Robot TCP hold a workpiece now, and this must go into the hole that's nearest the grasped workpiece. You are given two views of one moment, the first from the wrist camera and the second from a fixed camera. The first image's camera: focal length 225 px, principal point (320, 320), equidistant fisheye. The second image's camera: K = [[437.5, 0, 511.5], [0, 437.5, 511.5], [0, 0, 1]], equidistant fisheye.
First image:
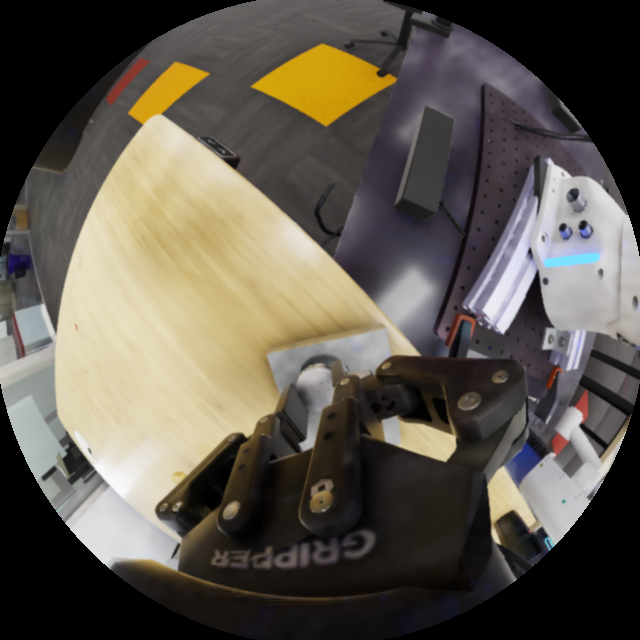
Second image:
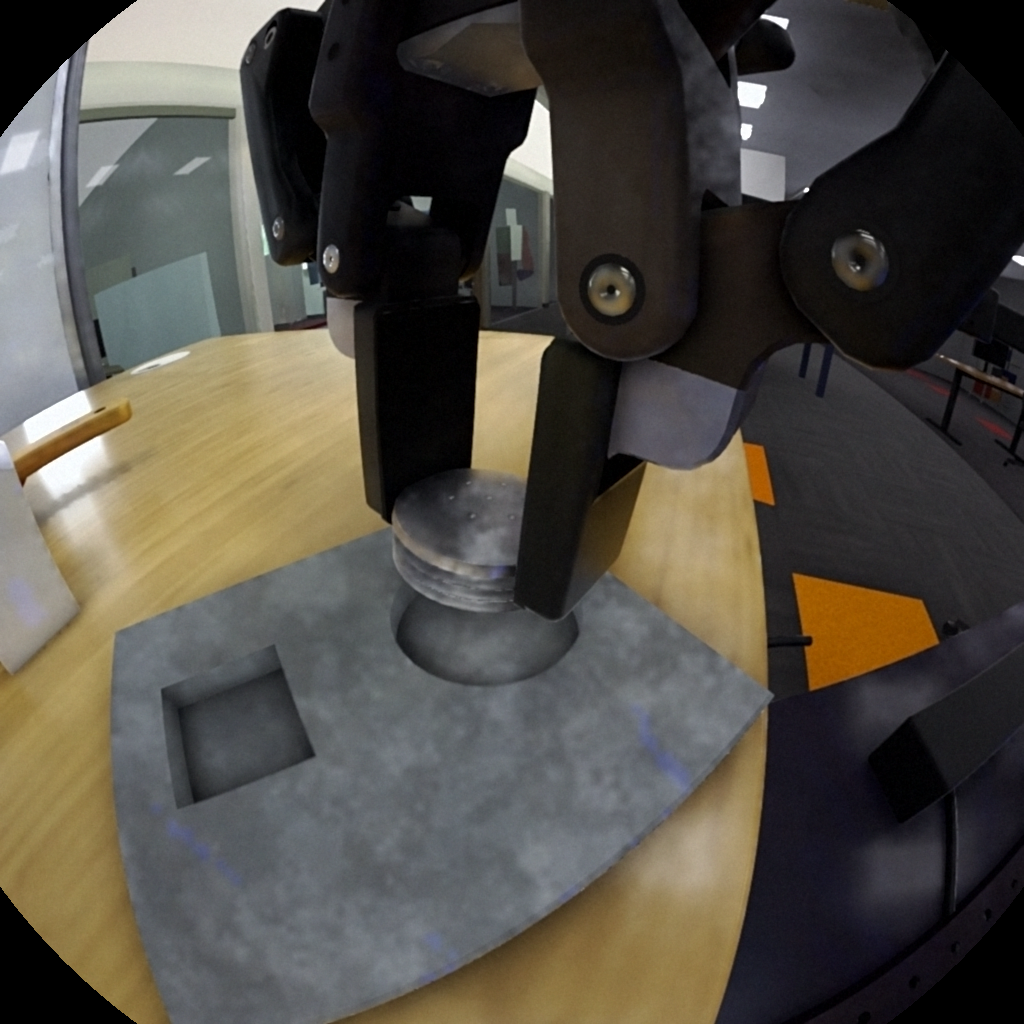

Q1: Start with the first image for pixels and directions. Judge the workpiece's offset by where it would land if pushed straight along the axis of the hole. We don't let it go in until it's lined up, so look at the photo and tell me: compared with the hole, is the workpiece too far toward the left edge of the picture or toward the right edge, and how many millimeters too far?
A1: Toward the left edge, 1.9 mm

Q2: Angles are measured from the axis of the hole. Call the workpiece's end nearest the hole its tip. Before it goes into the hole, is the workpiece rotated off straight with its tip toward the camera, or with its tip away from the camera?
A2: It's rotated with its tip away from the camera.

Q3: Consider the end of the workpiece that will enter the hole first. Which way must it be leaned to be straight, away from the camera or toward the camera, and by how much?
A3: Toward the camera, 8°
